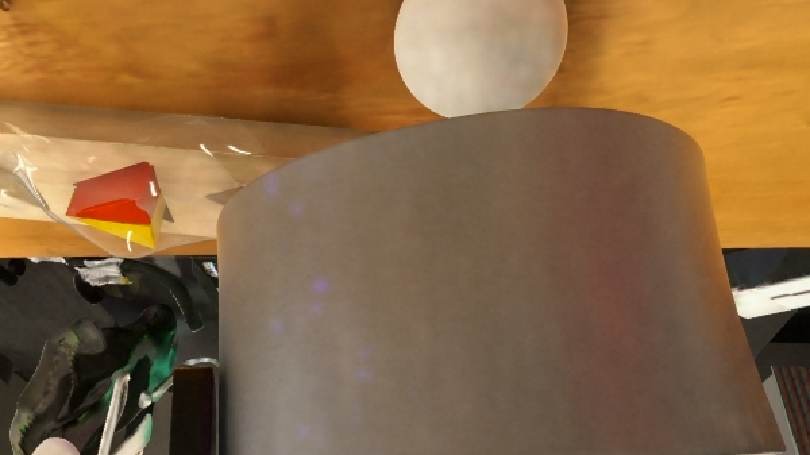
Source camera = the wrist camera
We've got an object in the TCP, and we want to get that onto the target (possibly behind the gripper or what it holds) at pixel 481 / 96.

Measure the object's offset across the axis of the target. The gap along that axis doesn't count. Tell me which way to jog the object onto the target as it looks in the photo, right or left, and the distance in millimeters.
Right, 8.7 millimeters
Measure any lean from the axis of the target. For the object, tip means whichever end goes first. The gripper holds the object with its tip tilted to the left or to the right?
The tip is tilted to the left.
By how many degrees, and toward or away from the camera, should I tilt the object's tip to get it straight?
15 degrees, away from the camera.
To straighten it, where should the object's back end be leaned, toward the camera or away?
It should be leaned toward the camera.
